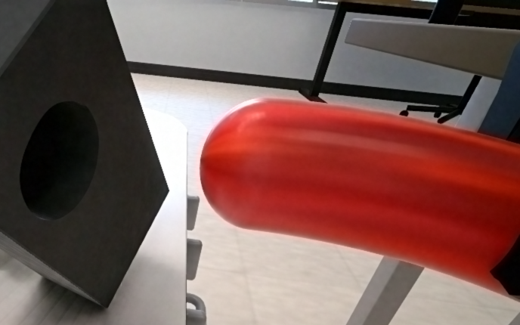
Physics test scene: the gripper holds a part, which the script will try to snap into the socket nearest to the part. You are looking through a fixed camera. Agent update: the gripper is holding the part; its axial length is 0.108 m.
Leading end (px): (204, 144)
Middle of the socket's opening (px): (64, 162)
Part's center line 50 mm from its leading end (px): (460, 230)
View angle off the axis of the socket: 53°
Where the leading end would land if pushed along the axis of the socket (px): (88, 115)
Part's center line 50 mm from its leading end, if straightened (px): (511, 222)
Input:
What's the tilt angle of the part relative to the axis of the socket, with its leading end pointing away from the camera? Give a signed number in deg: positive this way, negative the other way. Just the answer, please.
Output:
-15
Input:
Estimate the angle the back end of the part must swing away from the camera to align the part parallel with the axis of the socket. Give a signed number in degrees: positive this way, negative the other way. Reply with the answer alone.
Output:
-15
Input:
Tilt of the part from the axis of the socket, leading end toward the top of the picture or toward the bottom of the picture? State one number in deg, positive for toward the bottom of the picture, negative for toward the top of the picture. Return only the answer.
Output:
-3
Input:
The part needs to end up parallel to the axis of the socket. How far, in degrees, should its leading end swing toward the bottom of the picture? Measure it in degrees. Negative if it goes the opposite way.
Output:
3
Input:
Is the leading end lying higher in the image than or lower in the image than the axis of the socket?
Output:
Higher
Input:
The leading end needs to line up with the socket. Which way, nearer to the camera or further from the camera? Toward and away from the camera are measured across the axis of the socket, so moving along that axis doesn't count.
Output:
Nearer
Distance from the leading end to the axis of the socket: 13 mm
